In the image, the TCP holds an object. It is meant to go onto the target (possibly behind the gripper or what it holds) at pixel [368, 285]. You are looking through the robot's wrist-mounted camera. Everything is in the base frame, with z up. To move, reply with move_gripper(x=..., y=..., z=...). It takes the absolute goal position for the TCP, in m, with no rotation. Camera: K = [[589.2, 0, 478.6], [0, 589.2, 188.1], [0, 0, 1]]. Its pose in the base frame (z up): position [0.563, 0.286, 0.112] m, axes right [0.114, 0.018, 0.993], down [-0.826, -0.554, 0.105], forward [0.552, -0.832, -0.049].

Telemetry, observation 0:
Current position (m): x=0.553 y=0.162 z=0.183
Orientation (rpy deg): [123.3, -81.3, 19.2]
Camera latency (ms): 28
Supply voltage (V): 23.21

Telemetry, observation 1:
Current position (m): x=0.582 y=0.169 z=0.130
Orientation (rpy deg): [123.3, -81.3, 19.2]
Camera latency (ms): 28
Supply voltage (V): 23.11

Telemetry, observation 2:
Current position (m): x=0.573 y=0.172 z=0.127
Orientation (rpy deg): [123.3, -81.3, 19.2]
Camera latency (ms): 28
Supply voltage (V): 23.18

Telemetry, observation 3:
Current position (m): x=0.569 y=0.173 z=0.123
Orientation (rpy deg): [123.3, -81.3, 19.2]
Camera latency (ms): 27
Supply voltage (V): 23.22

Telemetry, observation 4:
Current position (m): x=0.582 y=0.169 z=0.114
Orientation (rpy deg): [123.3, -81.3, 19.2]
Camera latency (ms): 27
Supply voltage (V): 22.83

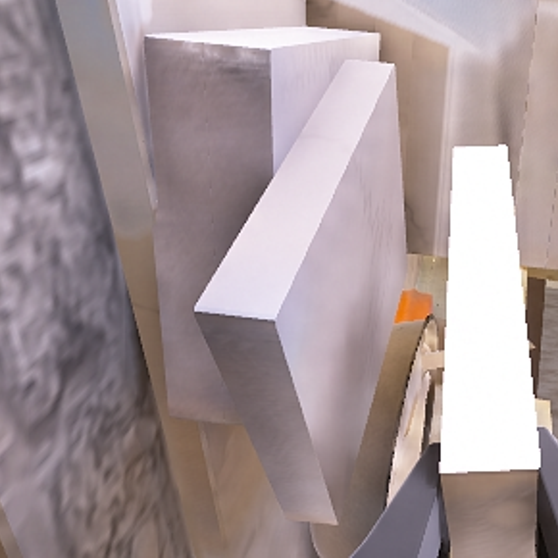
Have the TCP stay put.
move_gripper(x=0.582, y=0.169, z=0.114)
